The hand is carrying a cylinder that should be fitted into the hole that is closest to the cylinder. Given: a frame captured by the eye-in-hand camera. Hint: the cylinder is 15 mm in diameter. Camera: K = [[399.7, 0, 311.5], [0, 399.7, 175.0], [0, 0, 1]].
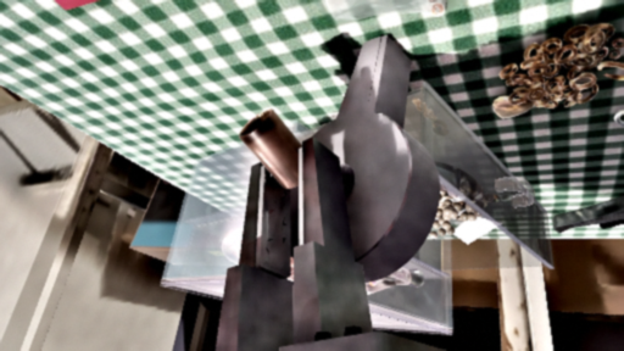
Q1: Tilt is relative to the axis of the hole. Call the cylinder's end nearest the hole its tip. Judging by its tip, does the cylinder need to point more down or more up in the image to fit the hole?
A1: up
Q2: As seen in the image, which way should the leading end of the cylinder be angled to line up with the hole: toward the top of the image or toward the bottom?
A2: top
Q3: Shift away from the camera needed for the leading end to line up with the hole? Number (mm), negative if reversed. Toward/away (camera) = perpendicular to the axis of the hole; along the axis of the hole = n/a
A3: -6.2
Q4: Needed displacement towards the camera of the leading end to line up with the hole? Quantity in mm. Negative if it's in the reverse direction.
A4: +6.2
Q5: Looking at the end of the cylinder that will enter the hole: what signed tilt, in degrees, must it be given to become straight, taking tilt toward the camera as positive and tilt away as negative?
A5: -13°
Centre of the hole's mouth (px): (335, 185)
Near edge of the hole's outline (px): (350, 194)
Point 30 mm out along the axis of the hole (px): (276, 152)
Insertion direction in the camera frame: [0.68, 0.38, 0.63]
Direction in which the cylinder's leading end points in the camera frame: [0.58, 0.70, 0.42]
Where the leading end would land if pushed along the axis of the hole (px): (322, 187)
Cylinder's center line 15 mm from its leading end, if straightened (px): (269, 158)
